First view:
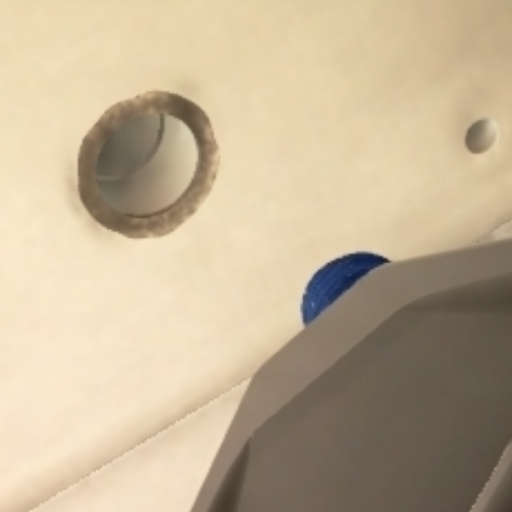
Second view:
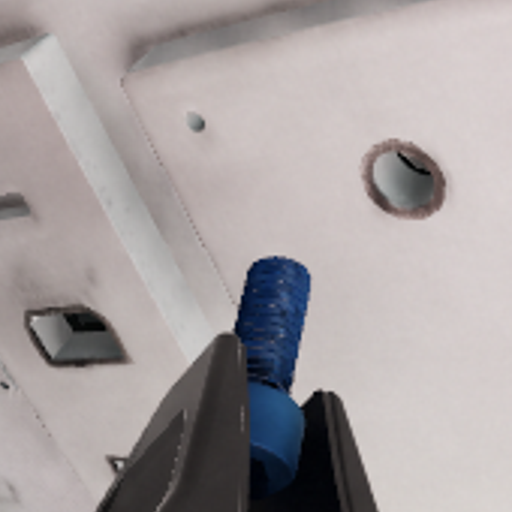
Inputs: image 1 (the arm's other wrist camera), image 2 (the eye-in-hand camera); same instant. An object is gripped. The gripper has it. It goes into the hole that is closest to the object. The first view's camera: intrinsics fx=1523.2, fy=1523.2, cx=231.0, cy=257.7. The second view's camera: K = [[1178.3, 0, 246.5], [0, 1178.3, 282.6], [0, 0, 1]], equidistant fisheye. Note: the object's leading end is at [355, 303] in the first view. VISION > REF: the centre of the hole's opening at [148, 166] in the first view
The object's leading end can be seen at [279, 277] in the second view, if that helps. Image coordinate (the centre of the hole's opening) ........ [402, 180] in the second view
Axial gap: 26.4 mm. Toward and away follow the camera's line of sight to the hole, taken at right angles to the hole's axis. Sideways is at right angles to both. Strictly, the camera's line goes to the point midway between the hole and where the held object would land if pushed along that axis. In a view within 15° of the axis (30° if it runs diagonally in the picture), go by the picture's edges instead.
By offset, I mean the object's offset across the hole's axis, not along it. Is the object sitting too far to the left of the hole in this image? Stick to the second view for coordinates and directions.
Yes
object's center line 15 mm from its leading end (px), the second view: [258, 376]
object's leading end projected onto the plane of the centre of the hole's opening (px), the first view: [214, 167]
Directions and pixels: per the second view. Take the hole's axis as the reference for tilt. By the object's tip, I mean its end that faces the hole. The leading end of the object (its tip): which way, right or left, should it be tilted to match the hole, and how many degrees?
Right, 18°
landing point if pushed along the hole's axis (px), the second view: [362, 165]
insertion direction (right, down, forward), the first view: [-0.39, -0.41, 0.82]
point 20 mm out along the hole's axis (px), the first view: [243, 266]
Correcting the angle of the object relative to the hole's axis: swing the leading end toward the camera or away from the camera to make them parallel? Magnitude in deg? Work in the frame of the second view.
away, 1°
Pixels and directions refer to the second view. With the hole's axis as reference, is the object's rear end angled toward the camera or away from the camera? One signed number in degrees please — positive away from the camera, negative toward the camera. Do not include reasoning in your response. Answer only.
1
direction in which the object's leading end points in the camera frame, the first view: [-0.12, -0.29, 0.95]
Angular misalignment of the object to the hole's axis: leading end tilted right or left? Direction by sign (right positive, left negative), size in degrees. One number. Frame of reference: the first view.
6
